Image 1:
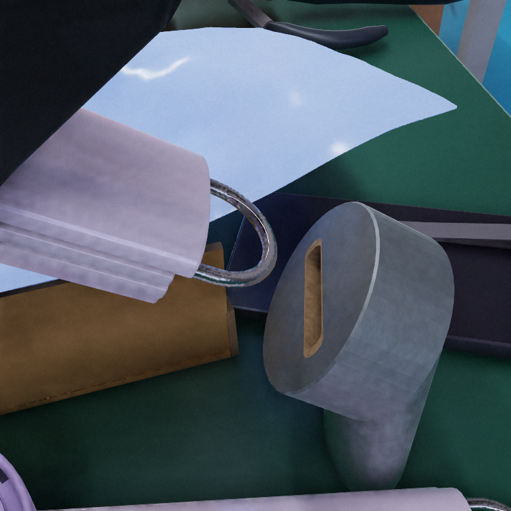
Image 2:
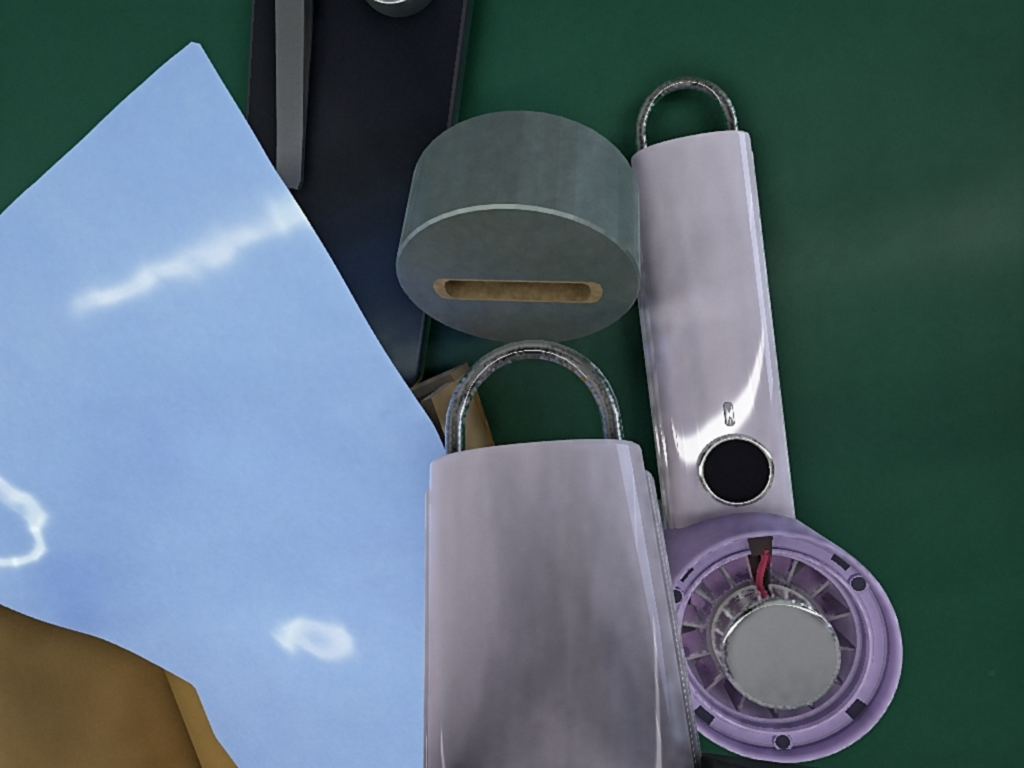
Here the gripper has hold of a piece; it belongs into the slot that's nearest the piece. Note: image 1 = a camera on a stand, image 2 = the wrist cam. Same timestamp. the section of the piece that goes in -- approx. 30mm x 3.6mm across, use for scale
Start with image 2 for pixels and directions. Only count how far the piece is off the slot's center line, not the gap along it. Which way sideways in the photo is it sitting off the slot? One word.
right

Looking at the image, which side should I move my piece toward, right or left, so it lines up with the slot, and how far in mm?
Left, 2.6 mm

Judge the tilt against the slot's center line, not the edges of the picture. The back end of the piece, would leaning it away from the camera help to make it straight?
Yes

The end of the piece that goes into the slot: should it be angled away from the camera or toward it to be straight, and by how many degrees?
Toward the camera, 2°

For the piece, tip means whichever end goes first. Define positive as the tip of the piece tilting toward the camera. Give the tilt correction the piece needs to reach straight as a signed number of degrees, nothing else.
2

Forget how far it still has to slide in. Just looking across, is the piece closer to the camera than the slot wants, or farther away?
closer

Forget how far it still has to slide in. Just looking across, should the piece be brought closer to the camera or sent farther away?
farther away

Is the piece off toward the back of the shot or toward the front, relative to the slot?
Toward the front

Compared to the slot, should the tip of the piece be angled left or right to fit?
Right.

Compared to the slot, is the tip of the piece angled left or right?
Left.
